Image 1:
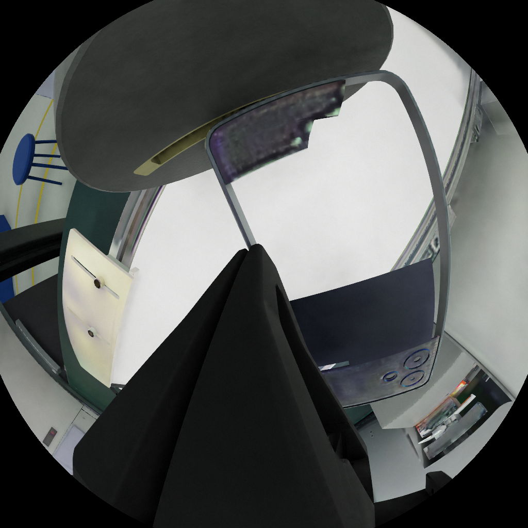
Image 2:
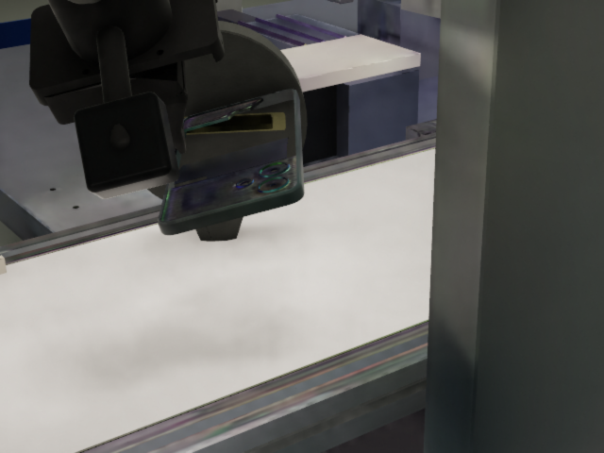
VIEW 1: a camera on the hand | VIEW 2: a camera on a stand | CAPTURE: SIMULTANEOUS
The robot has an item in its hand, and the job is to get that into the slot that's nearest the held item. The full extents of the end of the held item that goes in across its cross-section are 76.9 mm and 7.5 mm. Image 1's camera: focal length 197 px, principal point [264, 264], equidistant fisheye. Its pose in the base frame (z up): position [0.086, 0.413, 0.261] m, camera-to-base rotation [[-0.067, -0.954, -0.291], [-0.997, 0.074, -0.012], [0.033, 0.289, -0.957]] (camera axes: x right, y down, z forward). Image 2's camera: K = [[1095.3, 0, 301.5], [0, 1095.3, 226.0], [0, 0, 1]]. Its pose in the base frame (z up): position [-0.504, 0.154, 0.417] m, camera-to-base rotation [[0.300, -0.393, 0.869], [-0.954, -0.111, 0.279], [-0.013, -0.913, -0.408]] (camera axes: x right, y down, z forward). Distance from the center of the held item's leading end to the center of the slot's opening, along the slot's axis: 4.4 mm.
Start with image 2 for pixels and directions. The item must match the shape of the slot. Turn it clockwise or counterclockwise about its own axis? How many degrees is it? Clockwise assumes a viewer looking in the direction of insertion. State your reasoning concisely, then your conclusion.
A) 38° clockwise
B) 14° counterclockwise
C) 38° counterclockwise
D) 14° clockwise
Across its leading end, its midline runs from [189, 120] to [292, 92]
Matched to the slot, that would run from [187, 108] to [293, 105]
So it's rolled about 14° counterclockwise
=> D

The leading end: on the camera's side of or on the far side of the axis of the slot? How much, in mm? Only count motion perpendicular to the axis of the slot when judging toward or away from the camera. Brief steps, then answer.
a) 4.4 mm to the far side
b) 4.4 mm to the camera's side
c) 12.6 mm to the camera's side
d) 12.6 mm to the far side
Image 2: leading end at [240, 106], slot at [211, 124]
Image 1: leading end at [299, 89], slot at [243, 113]
Let g be the gap along the axis, d the offset away from image 2's camera, and s the offset to the right in image 2
s ≈ 19.2 mm
In image 2 it looks -11.4 mm out along the axis: 0.32 g + 0.95 d - 0.04 s = -11.4
In image 1 it looks -0.2 mm out along the axis: 0.9 g + 0.43 d + 0.07 s = -0.2
Solving: g = 4.3 mm, d = -12.6 mm
=> c

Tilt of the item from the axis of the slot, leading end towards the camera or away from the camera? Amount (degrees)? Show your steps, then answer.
If it were straight, the item would be seen about 18° from end-on
It's seen about 18° from end-on
Its rear end leans 18 - 18 = 0°
=> 0°

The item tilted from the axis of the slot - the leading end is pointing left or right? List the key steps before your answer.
Leading end at [240, 106]
50 mm back along its center line: [237, 132]
If it were straight, that would be at [242, 132]
The difference has a component of 4.9 px left
At about 1.66 px/mm, that's 4.9 / 1.66 = 3.0 mm
Its rear end leans asin(3.0 / 50) = 3° that way, so its leading end points right
=> Right

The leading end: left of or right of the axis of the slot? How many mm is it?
19.2 mm right

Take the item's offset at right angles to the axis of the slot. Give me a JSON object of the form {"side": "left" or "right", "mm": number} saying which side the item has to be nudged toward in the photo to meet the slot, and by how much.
{"side": "left", "mm": 19.2}
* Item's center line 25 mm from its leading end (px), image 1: [330, 151]
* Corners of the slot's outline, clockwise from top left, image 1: [148, 160], [335, 80], [327, 91], [160, 164]
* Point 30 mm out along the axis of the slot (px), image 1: [277, 178]
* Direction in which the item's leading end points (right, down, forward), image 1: [-0.38, -0.88, -0.27]
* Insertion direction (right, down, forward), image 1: [-0.43, -0.86, -0.27]
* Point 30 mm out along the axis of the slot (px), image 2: [211, 139]
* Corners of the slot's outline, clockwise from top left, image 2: [149, 119], [272, 114], [272, 128], [150, 134]
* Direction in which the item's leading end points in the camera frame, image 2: [-0.02, -0.40, 0.92]
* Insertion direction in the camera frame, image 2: [-0.07, -0.41, 0.91]
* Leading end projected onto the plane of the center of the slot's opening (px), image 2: [240, 104]
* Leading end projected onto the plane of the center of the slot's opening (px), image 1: [293, 80]
